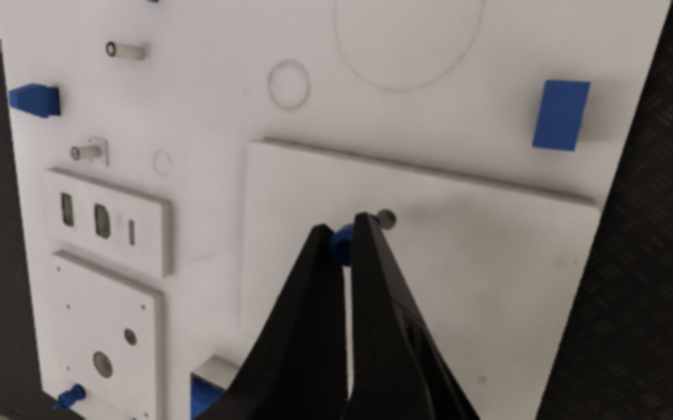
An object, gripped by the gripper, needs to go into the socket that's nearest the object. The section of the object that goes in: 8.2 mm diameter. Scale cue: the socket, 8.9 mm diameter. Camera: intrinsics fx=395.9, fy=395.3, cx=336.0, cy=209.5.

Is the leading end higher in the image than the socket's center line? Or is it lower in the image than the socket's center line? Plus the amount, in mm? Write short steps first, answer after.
Leading end at [369, 223], socket at [385, 219]
Gap along the axis ≈ 19.4 mm
Pushed straight in, it lands at [385, 212]
Its miss has a component of 7.0 px up in the image
Scale that way ≈ 2.25 px/mm
Offset = 7.0 / 2.25 = 3.1 mm
So: higher, 3.1 mm
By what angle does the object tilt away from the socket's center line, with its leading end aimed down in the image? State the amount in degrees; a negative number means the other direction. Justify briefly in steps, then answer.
Leading end at [369, 223]
20 mm back along its center line: [354, 241]
If it were straight, that would be at [348, 237]
The difference has a component of 2.6 px down in the image
At about 2.8 px/mm, that's 2.6 / 2.8 = 0.9 mm
Its back end leans asin(0.9 / 20) = 3° that way, so its leading end points up in the image
So: -3
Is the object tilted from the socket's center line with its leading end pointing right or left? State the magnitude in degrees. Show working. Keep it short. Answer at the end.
Leading end at [369, 223]
20 mm back along its center line: [354, 241]
If it were straight, that would be at [348, 237]
The difference has a component of 5.2 px right
At about 2.73 px/mm, that's 5.2 / 2.73 = 1.9 mm
Its back end leans asin(1.9 / 20) = 5° that way, so its leading end points left
So: left, 5°
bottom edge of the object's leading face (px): [369, 233]
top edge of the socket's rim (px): [386, 209]
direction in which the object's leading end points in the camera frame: [0.34, -0.27, 0.90]
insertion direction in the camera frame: [0.43, -0.21, 0.88]
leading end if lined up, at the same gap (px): [369, 231]
